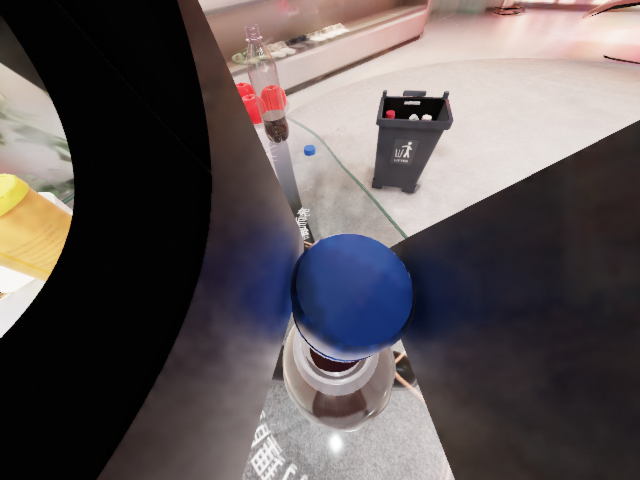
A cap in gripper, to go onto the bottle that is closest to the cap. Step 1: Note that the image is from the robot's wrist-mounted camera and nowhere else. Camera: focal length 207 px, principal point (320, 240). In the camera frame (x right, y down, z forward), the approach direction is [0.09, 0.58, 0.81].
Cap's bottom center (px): (342, 304)
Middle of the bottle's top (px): (333, 332)
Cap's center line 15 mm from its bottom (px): (351, 287)
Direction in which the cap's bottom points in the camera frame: [-0.05, 0.54, 0.84]
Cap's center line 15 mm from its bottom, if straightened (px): (342, 285)
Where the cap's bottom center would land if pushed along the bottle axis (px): (342, 311)
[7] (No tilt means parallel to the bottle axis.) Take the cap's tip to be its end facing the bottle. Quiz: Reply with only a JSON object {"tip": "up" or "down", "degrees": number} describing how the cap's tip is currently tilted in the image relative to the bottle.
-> {"tip": "up", "degrees": 3}
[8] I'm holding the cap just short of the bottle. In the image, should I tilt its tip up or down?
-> Down
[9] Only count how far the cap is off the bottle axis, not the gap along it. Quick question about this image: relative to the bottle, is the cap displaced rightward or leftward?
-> It's displaced rightward.
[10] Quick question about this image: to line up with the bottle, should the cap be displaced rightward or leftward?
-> It should be displaced leftward.
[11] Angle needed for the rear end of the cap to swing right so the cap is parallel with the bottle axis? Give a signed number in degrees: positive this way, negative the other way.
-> -8
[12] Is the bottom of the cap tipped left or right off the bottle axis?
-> Left
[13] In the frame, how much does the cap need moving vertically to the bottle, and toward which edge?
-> 7 mm, toward the bottom edge
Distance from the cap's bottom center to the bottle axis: 7 mm
